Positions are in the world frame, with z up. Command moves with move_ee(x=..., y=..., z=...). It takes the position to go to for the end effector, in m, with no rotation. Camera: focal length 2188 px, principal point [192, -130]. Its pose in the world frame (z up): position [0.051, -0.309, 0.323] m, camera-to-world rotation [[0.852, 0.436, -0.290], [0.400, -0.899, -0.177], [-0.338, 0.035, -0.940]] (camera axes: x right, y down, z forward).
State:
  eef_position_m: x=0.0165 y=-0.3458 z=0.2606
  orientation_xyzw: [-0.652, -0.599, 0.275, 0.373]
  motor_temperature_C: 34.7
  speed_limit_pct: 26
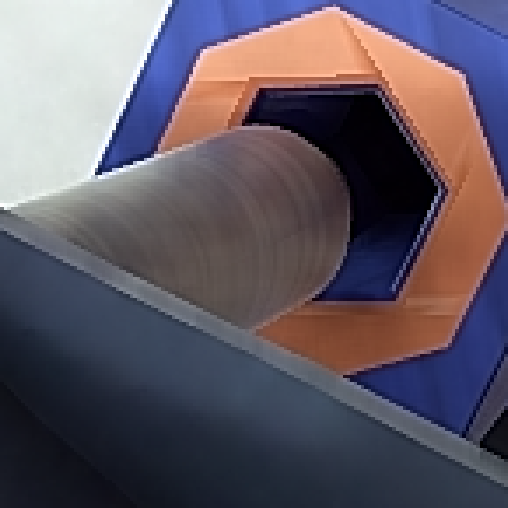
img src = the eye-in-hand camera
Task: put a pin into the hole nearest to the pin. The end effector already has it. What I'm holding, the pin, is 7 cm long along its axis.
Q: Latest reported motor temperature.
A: 34.7 C

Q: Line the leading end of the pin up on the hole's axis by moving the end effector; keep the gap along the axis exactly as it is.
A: move_ee(x=0.0172, y=-0.3454, z=0.2606)
